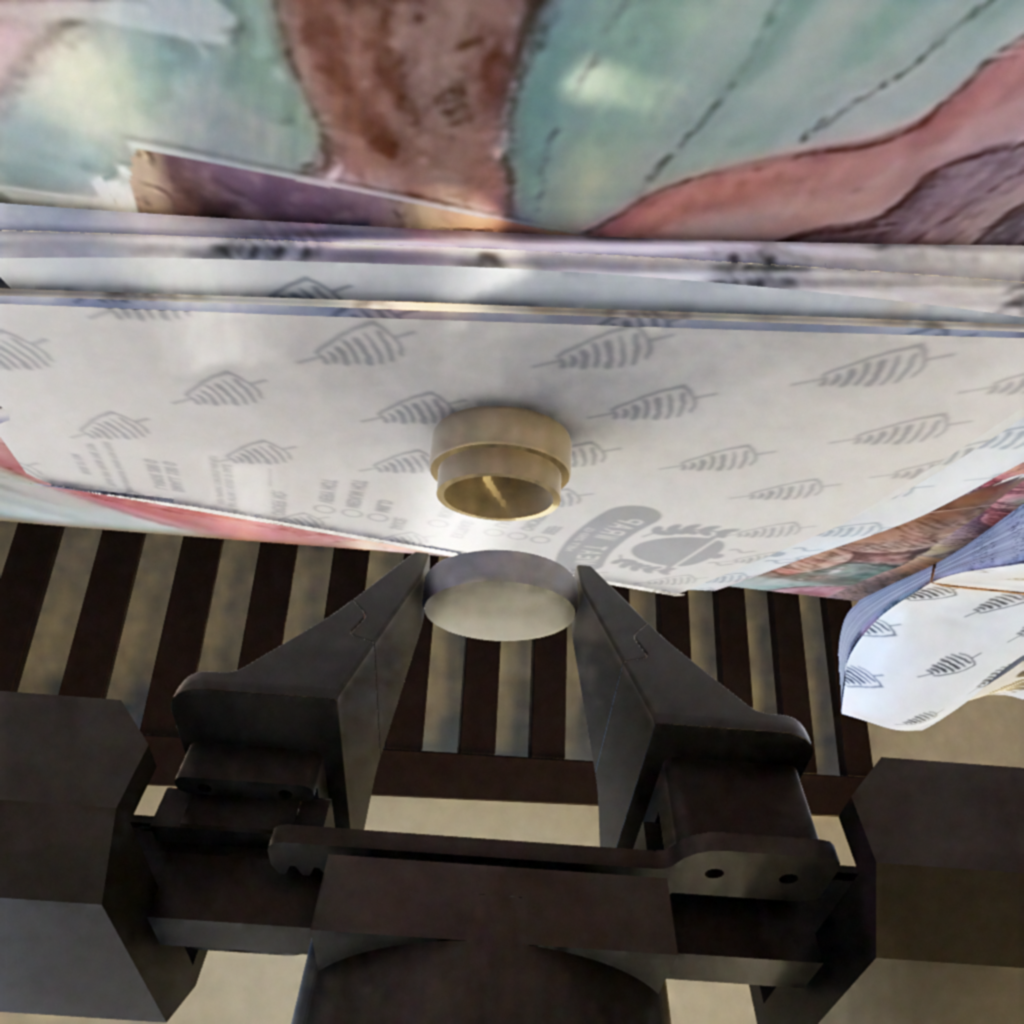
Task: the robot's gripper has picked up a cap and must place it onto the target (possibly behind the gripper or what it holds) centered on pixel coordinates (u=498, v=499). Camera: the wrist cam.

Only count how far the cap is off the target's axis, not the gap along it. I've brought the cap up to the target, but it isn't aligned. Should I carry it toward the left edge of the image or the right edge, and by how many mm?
The left edge, 1.9 mm
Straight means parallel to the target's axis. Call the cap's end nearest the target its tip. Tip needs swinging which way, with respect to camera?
Toward the camera.
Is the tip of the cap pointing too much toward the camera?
No
